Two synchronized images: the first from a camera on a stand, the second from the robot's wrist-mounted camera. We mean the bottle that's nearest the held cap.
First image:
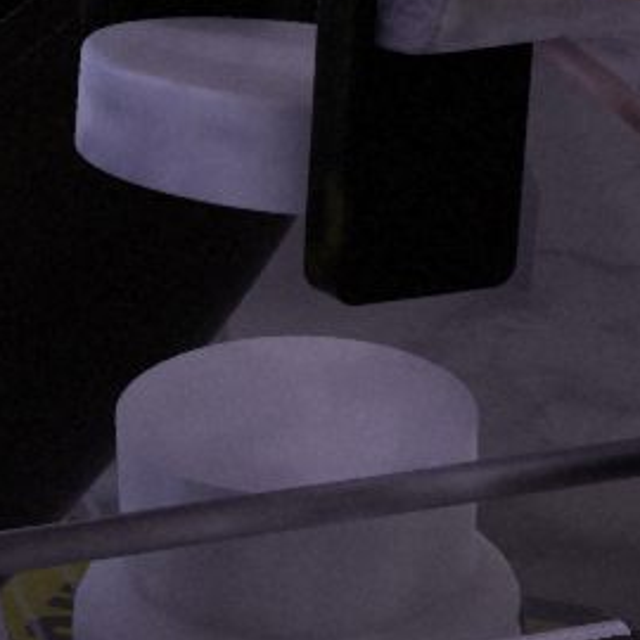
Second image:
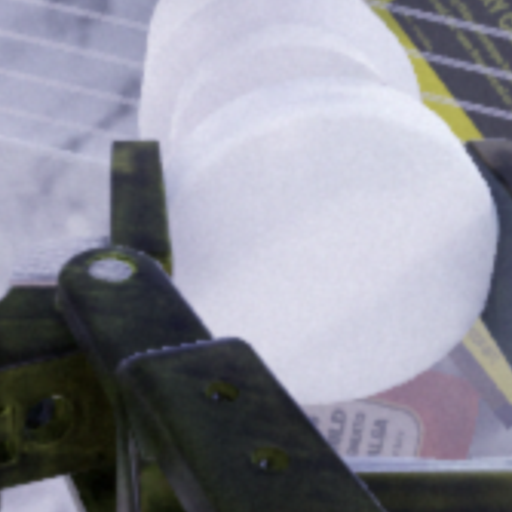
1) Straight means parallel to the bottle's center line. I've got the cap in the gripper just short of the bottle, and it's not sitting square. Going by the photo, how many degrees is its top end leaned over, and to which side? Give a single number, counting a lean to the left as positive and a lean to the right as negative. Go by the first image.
-6.0°
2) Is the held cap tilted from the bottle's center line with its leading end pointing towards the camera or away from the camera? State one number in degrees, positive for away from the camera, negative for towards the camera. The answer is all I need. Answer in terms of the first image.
-7.9
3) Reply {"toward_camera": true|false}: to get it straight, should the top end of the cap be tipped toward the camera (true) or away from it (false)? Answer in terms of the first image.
{"toward_camera": true}
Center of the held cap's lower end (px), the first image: (291, 163)
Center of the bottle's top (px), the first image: (296, 410)
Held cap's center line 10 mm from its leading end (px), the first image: (301, 72)
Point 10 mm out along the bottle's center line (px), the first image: (296, 328)
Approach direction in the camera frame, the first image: [0.00, 0.90, 0.43]
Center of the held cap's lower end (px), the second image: (312, 225)
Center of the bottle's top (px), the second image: (291, 162)
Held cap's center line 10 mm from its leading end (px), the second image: (325, 263)
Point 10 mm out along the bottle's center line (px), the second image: (298, 182)
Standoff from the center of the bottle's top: 29.6 mm
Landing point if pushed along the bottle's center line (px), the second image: (292, 160)
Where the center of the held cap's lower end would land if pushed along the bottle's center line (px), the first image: (292, 410)
